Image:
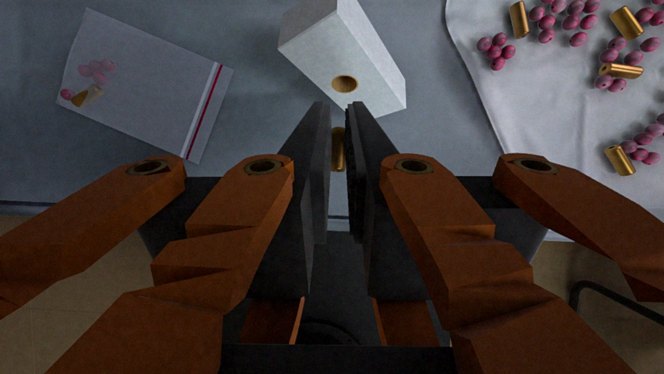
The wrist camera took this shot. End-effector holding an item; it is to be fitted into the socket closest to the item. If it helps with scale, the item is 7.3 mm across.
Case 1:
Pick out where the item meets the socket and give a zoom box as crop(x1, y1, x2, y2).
crop(260, 50, 410, 200)
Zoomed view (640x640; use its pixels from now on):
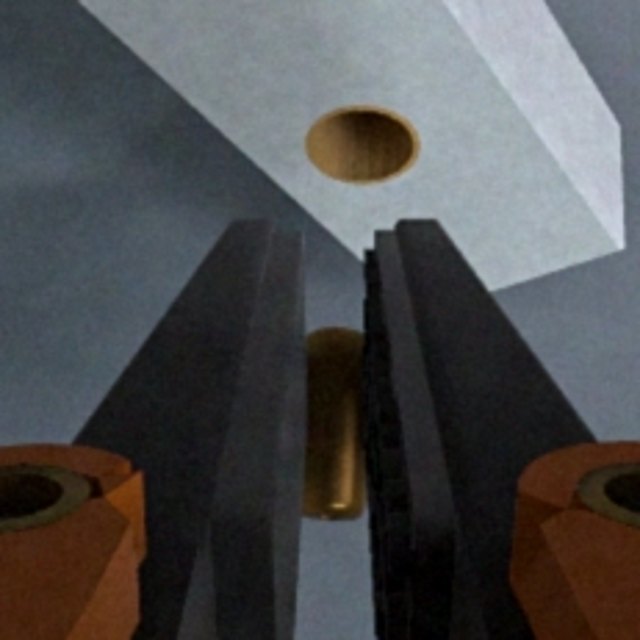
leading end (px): (338, 334)
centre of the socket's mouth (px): (362, 146)
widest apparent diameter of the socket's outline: 102 px
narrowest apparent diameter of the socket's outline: 70 px
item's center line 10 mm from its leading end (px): (334, 428)
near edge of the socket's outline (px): (364, 109)
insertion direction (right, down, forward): [0.05, -0.95, 0.30]
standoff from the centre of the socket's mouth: 21.5 mm
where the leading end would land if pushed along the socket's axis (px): (346, 164)
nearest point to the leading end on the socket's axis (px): (354, 320)

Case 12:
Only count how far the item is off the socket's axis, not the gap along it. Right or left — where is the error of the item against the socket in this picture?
Left

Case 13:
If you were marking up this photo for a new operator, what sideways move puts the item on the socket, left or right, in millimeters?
Right, 1.6 mm

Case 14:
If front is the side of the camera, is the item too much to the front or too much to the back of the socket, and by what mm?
Too much to the back, 2.9 mm.

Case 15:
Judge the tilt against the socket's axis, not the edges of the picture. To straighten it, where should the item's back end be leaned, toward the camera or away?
It should be leaned toward the camera.

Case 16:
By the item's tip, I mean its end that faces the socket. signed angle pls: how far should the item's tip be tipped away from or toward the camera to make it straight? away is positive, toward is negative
+14°
